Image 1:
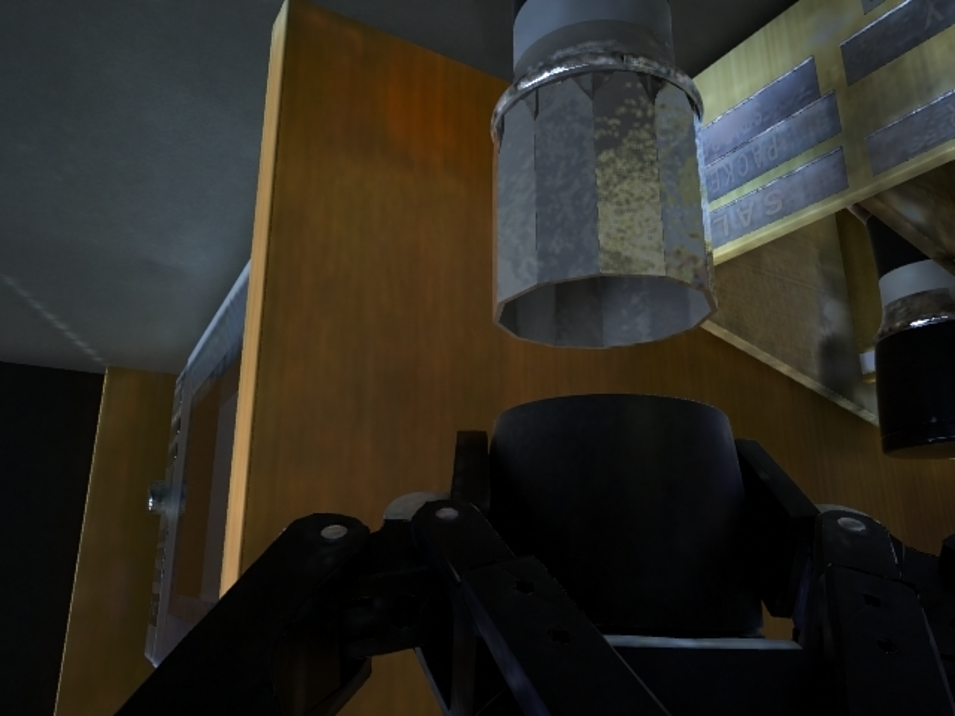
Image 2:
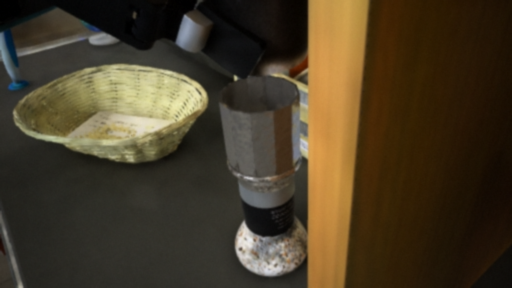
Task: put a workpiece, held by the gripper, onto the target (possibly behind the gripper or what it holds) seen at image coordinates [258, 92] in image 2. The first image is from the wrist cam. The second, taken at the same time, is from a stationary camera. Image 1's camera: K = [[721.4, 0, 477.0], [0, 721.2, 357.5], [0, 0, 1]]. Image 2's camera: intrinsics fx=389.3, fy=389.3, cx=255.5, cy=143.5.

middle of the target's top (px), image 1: [602, 317]
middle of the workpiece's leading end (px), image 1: [608, 421]
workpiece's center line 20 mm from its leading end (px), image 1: [610, 512]
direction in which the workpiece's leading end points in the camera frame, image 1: [0.03, -0.95, 0.30]
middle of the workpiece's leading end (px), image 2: [263, 57]
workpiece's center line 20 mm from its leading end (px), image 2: [260, 22]
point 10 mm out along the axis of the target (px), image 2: [257, 77]
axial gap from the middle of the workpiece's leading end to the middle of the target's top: 23.2 mm
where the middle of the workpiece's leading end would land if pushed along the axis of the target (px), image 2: [265, 92]
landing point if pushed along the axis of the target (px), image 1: [602, 323]
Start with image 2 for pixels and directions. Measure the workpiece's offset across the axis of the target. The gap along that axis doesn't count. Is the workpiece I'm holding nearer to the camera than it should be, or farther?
It's nearer than it should be.
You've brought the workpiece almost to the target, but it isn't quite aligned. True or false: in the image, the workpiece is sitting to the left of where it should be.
False
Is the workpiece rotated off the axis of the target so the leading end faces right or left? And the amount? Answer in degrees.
1 degree right
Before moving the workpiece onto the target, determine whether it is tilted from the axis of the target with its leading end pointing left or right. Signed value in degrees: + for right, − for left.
1
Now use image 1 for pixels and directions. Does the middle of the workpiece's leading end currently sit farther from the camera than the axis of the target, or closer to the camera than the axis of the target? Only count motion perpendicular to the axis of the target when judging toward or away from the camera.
farther
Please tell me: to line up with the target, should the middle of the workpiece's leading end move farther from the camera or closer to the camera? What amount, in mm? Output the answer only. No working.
4.4 mm closer
